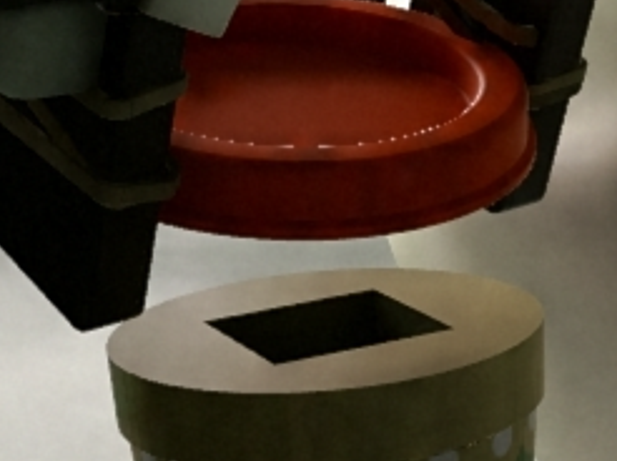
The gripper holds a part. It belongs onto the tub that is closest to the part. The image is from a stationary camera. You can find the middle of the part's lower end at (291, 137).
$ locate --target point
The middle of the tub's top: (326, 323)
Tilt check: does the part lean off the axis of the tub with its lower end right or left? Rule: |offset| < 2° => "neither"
left
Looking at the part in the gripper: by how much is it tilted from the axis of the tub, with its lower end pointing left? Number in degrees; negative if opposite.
5.9
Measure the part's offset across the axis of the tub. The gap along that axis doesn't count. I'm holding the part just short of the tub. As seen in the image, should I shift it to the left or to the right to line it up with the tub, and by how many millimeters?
To the right, 1.9 mm
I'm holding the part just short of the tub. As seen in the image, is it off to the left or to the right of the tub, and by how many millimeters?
To the left, 1.9 mm
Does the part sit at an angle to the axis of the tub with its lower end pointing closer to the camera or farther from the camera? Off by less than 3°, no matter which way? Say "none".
farther
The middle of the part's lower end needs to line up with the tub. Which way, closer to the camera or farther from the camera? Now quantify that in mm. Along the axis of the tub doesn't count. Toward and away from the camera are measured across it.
3.8 mm closer
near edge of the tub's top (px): (333, 390)
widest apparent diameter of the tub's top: 434 px
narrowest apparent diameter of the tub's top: 121 px
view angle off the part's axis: 67.0°
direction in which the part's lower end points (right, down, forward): [-0.08, 0.89, 0.45]
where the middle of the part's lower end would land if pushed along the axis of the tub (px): (308, 315)
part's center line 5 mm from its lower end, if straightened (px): (287, 90)
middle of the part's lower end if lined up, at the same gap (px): (310, 143)
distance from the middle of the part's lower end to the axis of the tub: 4.2 mm
